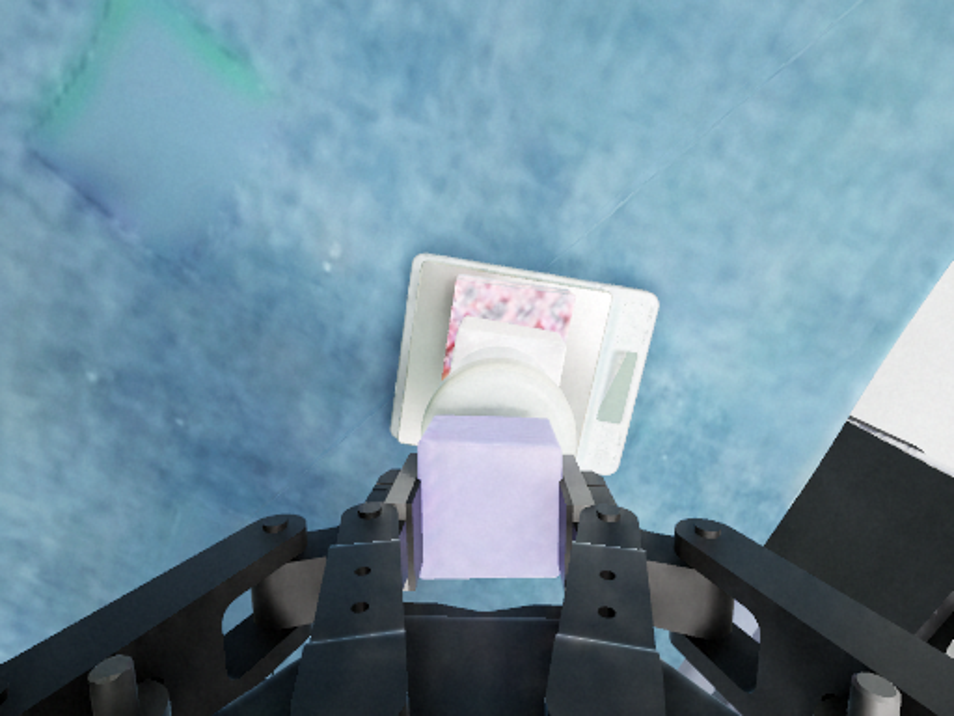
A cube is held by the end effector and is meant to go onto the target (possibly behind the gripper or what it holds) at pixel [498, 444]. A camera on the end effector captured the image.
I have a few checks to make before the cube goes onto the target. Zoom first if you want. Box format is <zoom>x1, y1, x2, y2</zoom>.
<zoom>320, 280, 610, 570</zoom>
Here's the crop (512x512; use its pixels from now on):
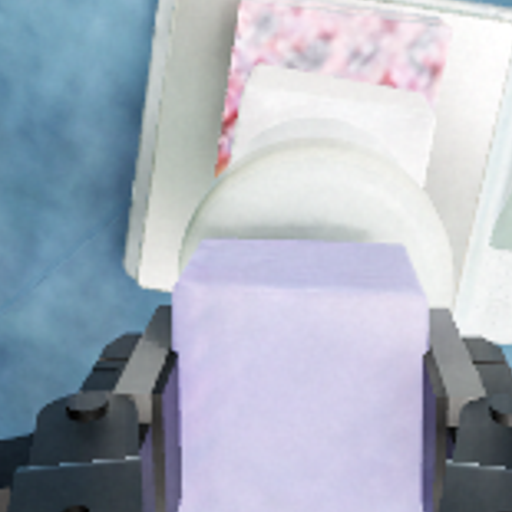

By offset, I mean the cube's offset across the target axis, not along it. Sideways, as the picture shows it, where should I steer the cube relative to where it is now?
Further right

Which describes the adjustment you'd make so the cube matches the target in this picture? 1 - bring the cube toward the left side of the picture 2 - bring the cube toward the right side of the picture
2

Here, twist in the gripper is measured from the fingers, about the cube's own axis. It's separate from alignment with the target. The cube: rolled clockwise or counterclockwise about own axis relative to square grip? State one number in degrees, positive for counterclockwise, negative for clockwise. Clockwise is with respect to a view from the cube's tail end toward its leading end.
0.6

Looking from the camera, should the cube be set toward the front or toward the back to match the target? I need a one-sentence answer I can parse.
It should be set toward the front.

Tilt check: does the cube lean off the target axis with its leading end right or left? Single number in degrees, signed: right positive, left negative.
0.1

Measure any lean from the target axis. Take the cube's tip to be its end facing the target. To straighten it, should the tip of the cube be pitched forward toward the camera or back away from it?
The tip should be pitched forward toward the camera.

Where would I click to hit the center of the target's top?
(314, 290)

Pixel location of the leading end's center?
(303, 332)

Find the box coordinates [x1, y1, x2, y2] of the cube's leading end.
[197, 236, 408, 427]

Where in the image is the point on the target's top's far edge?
(313, 404)

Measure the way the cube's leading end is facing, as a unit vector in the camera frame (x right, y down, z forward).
[0.04, -0.11, 0.99]

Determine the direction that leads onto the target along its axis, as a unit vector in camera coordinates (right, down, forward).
[0.04, -0.23, 0.97]

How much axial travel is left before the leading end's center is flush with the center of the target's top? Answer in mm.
12 mm

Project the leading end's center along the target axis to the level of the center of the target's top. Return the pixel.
(304, 305)

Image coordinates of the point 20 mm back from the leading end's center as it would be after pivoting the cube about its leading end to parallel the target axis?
(302, 387)
